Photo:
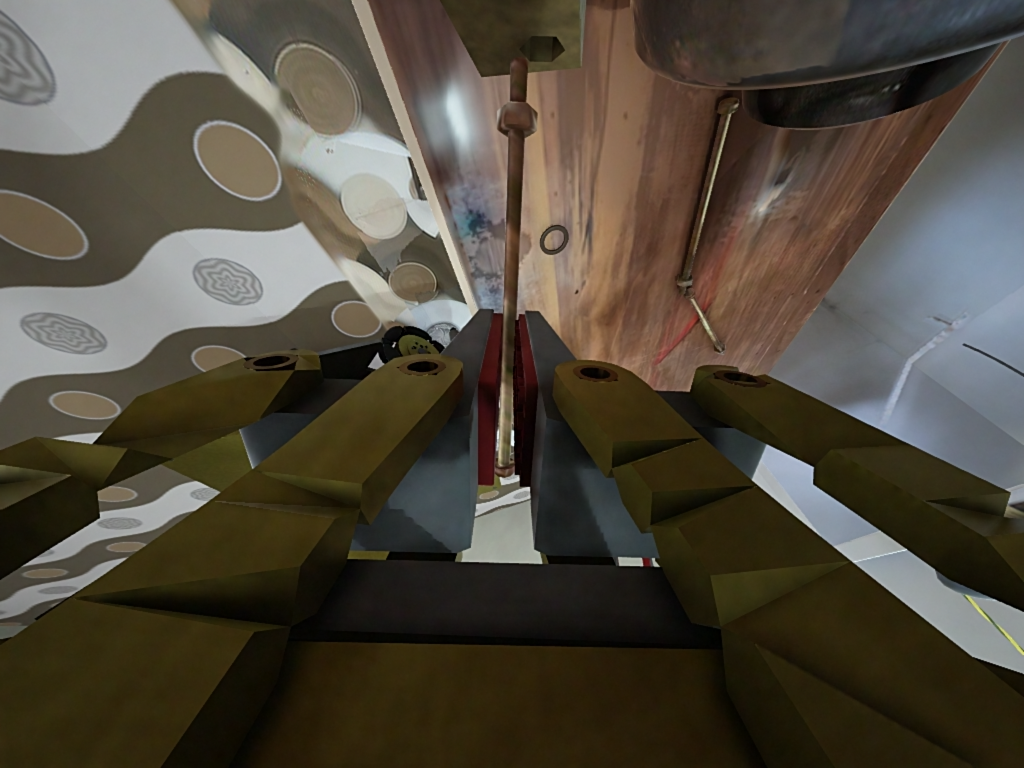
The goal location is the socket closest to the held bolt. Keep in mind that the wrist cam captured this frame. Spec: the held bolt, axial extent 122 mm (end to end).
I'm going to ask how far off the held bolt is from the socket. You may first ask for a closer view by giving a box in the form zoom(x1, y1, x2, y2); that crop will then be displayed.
zoom(400, 10, 650, 260)
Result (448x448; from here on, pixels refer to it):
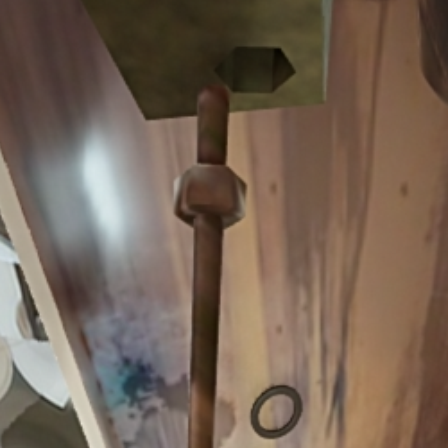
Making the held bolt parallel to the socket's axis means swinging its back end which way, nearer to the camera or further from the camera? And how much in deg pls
0 deg
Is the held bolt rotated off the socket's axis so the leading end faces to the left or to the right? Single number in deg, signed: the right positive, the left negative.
+1
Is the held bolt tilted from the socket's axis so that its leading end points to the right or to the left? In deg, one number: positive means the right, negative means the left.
+1
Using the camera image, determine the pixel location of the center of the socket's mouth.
(255, 71)
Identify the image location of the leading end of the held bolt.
(213, 94)
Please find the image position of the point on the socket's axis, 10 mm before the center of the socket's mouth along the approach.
(251, 158)
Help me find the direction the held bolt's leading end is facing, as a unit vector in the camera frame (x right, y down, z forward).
[0.04, -0.95, -0.32]
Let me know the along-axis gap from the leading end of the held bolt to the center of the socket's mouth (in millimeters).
2.7
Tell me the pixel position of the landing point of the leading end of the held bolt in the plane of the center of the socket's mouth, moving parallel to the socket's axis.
(214, 69)
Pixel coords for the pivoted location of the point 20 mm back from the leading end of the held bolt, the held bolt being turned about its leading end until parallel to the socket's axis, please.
(210, 258)
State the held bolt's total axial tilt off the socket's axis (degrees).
1
